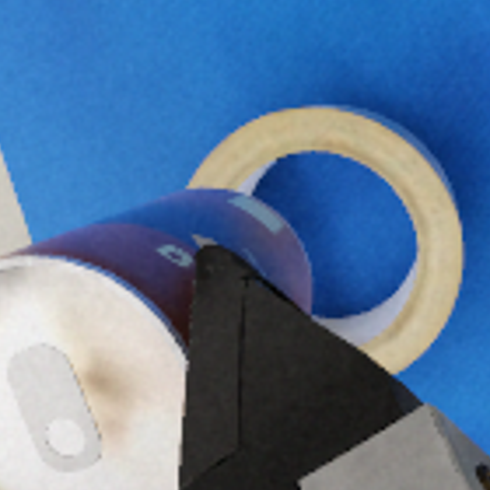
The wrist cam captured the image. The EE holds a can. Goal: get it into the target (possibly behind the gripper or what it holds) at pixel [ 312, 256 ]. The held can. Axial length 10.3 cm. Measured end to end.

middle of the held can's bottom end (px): [215, 284]
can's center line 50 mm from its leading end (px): [153, 333]
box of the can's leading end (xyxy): [123, 188, 312, 376]
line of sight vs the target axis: 14°
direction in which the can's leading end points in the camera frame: [0.29, 0.02, 0.96]
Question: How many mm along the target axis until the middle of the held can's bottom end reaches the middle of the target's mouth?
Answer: Can't tell exactly from nearly end-on: about 79 to 115 mm. A side view would help.
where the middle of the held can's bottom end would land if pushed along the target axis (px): [285, 220]
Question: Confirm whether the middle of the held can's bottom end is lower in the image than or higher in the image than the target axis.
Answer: higher
